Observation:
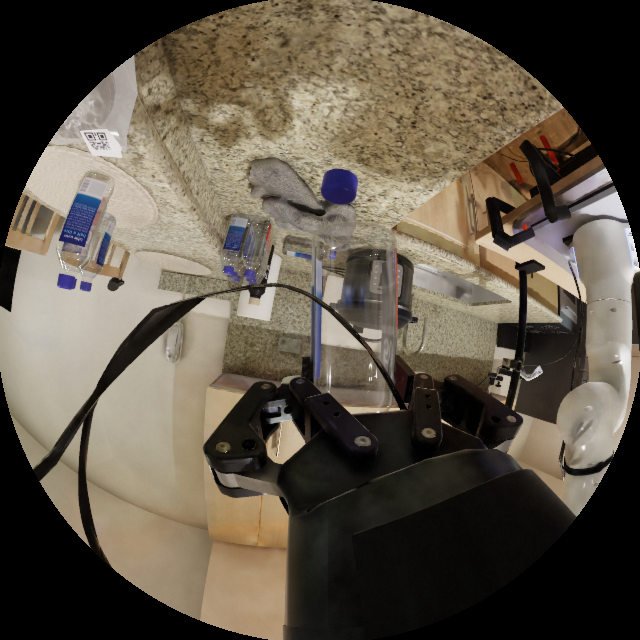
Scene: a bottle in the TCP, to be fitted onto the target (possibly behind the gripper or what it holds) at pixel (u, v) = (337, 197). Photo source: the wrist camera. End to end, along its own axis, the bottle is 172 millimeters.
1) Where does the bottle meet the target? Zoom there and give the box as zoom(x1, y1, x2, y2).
zoom(280, 150, 470, 340)
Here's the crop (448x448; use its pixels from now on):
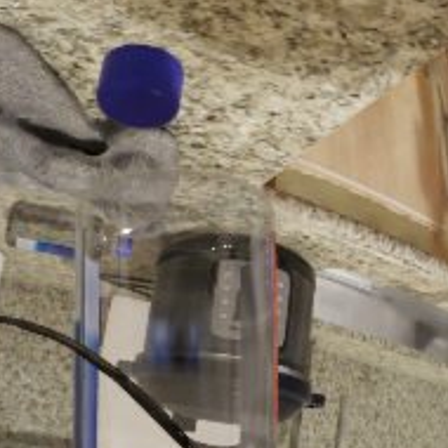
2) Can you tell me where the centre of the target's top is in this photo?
(136, 111)
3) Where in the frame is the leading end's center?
(172, 196)
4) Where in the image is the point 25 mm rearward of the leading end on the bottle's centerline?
(173, 268)
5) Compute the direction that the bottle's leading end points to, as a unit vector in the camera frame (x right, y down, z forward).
[0.01, -1.00, -0.02]
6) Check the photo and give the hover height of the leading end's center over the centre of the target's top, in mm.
34.0 mm
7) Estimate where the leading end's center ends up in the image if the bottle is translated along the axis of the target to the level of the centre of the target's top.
(183, 114)
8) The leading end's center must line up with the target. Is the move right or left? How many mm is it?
left, 16.8 mm
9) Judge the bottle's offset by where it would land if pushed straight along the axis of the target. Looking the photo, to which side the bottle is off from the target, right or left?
Right
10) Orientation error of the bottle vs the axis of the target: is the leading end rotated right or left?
left
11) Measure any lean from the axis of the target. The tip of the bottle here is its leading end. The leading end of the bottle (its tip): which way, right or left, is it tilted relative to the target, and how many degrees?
Left, 9°
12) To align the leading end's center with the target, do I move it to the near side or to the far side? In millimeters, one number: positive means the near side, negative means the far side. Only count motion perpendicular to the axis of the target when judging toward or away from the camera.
-2.6
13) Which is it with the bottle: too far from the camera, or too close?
Too close to the camera, 2.6 mm.
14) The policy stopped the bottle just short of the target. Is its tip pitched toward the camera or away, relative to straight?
Its tip is pitched toward the camera.
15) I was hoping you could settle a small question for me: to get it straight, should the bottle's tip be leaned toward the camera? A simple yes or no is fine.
No
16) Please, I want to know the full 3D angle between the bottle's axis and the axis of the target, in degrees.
10°
